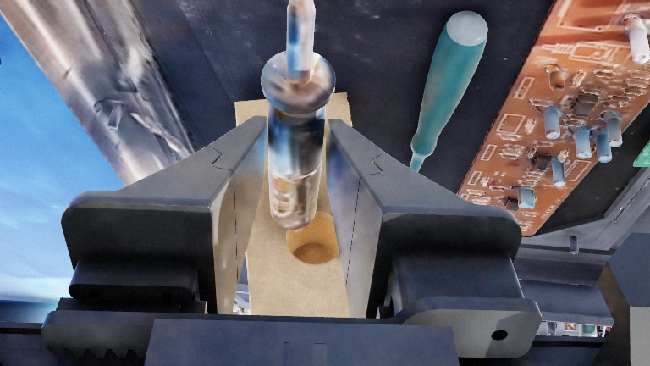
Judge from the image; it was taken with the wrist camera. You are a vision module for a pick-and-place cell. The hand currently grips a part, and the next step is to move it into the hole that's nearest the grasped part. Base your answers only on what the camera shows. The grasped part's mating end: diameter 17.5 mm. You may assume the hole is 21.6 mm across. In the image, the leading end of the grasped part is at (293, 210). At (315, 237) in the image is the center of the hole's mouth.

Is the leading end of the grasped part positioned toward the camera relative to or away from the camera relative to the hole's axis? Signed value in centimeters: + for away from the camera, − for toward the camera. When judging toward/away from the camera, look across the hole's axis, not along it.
1.02
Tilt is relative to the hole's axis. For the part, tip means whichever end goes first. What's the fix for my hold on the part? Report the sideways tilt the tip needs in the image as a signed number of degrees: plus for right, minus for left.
2°
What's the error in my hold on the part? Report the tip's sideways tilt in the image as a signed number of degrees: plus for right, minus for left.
-2°
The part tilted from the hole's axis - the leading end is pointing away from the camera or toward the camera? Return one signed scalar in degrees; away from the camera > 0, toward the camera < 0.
0
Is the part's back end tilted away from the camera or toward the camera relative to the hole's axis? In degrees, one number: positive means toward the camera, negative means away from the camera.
0
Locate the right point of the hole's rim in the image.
(344, 237)
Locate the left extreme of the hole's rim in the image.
(285, 236)
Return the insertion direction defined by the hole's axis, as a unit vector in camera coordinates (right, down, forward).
[-0.03, 0.46, 0.89]
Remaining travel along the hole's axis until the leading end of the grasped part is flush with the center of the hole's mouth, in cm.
0.16 cm
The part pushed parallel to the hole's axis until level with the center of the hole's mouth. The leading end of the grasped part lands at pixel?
(293, 212)
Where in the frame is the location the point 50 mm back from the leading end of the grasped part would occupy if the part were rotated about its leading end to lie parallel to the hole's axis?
(290, 140)
